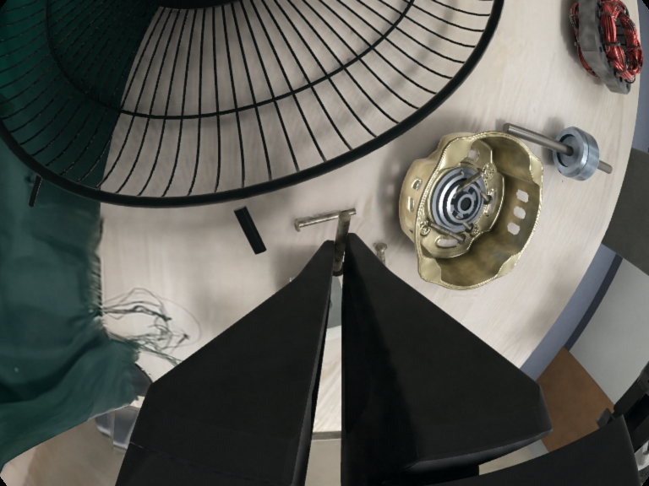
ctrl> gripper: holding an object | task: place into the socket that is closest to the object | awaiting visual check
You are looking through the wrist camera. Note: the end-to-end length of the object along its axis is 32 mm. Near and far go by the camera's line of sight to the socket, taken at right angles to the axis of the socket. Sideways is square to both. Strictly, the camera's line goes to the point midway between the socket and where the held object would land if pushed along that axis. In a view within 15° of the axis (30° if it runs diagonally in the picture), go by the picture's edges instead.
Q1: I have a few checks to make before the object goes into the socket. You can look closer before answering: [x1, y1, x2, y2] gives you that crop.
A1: [260, 240, 390, 370]
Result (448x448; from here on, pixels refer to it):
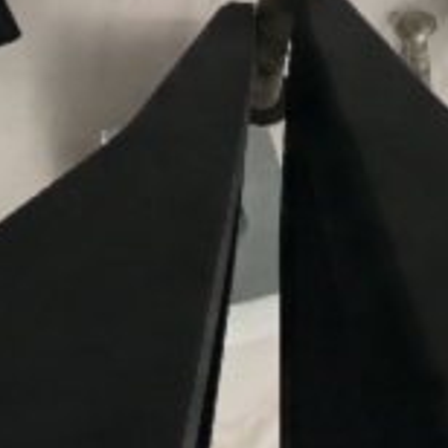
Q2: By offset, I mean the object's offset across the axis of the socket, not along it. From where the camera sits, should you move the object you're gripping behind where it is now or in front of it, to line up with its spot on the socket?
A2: In front
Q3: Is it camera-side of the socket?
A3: No.
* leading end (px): (259, 106)
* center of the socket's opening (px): (210, 222)
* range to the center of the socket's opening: 13.5 cm
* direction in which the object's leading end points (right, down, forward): [-0.05, 0.57, 0.82]
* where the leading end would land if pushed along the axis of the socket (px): (211, 202)
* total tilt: 8°
